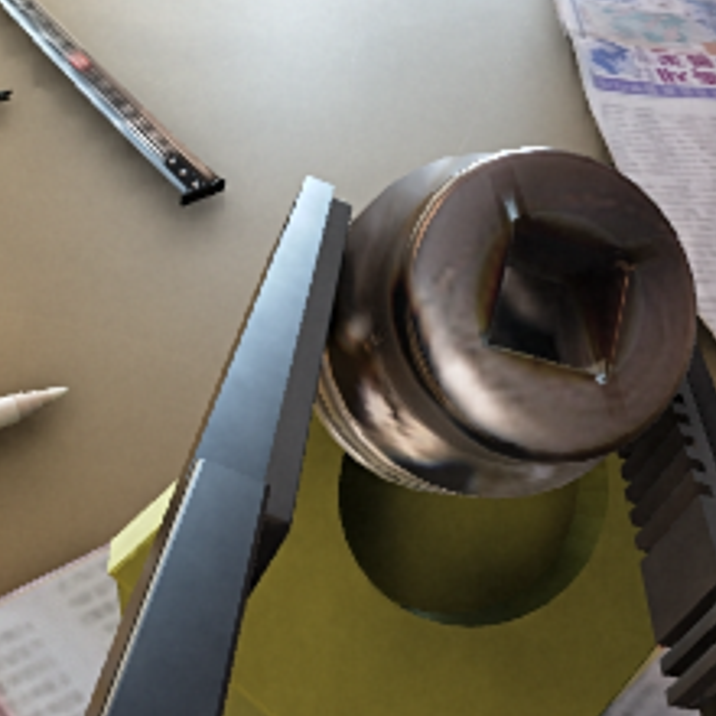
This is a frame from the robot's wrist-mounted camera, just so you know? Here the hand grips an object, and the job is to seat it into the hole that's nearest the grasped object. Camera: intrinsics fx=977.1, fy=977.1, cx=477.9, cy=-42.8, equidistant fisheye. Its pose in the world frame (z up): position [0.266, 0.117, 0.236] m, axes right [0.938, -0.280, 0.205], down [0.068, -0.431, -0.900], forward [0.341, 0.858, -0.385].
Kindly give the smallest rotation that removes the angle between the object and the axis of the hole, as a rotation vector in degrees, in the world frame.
[2, 0, 0]
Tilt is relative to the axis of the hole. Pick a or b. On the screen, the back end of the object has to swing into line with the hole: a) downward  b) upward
a
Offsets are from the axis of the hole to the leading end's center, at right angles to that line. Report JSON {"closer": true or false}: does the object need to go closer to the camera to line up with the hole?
{"closer": false}
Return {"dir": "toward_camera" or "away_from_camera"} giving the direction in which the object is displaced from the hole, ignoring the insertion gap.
{"dir": "toward_camera"}
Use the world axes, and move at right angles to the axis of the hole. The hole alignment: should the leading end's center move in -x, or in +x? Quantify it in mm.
9 mm +x
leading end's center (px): (448, 341)
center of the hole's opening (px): (479, 492)
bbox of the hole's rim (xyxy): [338, 355, 607, 626]
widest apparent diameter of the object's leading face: 302 px
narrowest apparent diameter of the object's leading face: 287 px
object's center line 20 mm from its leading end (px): (499, 323)
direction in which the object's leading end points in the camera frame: [-0.34, 0.46, 0.82]
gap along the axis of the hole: 19 mm
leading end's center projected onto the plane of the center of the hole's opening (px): (411, 350)
